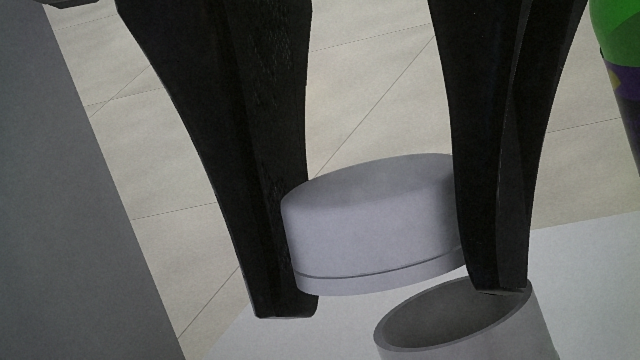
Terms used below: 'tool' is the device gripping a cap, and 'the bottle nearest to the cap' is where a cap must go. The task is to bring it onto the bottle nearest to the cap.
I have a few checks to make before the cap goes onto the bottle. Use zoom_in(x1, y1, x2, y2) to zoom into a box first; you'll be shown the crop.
zoom_in(250, 0, 610, 360)
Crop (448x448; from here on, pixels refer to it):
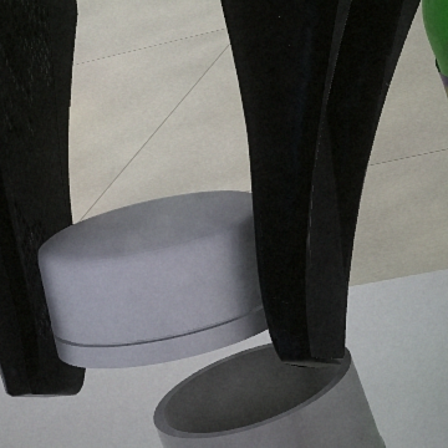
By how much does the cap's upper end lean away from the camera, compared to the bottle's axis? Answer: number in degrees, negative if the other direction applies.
4.8
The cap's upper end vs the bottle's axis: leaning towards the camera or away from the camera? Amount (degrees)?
Away, 4.8 degrees
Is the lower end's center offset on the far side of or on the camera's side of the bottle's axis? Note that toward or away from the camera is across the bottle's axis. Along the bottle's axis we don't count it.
Far side
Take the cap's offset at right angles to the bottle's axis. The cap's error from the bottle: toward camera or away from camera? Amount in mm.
Away from camera, 6.9 mm.
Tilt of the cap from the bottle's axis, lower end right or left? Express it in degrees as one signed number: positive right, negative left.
-7.0
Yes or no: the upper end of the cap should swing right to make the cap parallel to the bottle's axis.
No
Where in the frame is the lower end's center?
[175, 327]
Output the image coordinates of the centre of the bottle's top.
[251, 386]
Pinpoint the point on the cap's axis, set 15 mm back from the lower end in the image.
[155, 238]
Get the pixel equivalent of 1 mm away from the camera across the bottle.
2.3
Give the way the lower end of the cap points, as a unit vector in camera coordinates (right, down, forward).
[0.22, 0.95, 0.21]
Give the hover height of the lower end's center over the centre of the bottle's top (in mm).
11.4 mm
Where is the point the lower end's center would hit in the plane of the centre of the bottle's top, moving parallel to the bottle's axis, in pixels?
[198, 389]
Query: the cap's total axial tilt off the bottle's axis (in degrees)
8.5 degrees
